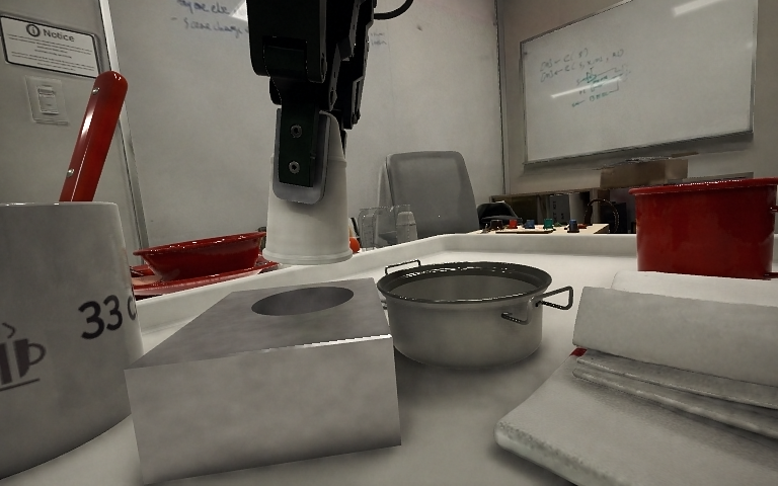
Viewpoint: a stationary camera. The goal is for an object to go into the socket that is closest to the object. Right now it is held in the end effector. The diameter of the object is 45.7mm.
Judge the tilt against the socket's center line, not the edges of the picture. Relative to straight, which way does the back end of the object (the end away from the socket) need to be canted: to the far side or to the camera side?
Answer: Far side

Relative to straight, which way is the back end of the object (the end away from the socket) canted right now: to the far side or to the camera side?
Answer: Camera side

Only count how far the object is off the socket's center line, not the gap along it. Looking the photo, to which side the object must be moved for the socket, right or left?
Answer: Left

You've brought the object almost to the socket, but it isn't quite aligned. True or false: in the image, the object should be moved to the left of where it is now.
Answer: True

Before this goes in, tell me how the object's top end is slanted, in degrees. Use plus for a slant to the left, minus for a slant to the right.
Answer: -6°

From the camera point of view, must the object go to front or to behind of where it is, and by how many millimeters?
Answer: To front, 9.1 mm

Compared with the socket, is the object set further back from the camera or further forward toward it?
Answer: Further back

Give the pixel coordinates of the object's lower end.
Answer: [308, 255]

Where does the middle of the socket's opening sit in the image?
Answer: [304, 299]

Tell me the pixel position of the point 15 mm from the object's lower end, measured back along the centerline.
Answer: [309, 226]

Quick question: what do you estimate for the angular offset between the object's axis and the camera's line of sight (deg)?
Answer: 78

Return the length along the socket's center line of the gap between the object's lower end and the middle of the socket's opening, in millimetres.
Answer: 20.7

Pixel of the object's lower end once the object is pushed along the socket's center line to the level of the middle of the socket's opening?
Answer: [313, 293]

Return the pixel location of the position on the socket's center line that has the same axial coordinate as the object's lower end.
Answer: [299, 258]
